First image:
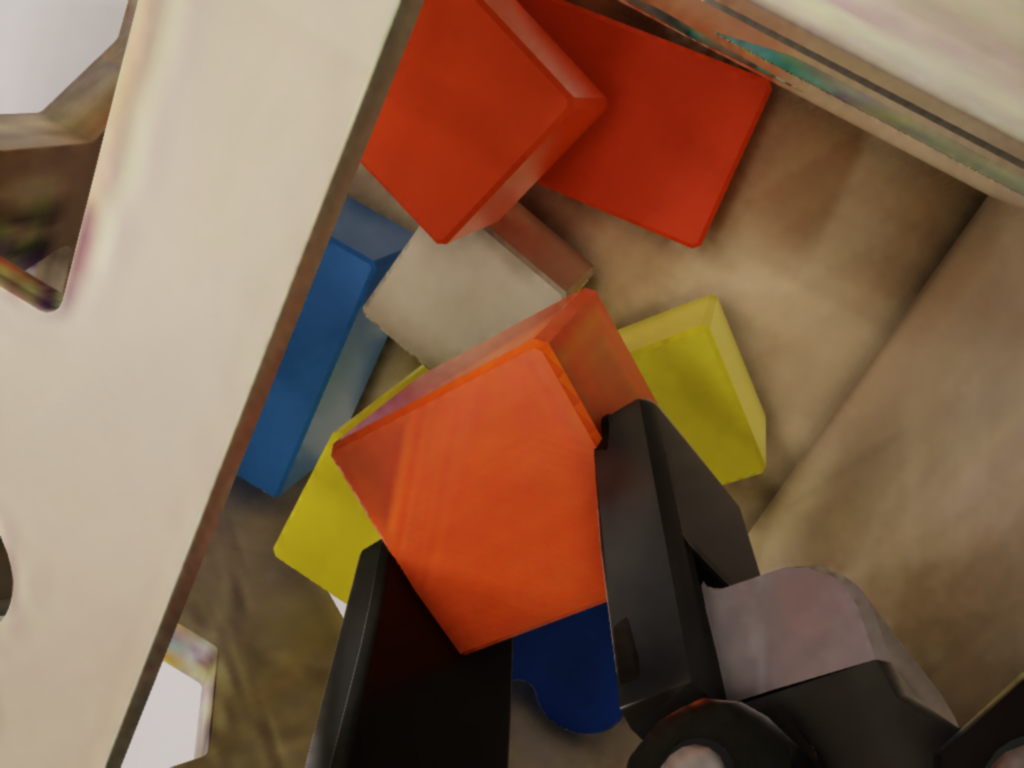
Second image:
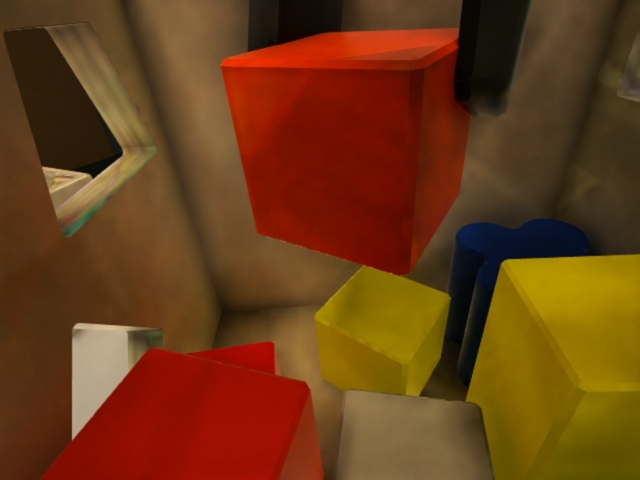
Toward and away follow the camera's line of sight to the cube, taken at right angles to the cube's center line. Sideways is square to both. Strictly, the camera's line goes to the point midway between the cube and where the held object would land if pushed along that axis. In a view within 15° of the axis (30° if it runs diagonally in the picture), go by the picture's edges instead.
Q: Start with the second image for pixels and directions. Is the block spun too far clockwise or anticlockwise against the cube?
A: anticlockwise
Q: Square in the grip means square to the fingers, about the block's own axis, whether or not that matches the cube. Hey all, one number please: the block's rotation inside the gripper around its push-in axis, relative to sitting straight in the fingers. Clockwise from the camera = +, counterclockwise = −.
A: 3.6°
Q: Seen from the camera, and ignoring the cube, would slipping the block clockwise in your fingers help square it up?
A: No
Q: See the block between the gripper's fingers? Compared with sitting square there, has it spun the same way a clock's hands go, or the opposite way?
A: It has spun the same way as a clock's hands, by 3.6°.
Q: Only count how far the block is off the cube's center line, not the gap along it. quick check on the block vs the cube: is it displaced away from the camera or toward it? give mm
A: toward the camera, 17 mm
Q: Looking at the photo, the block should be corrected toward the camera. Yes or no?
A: No
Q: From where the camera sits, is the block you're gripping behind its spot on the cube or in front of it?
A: In front
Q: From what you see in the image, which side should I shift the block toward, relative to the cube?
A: The right
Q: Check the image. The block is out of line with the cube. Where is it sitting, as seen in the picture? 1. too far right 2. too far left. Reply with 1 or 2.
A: 2
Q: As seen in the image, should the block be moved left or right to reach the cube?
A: Right
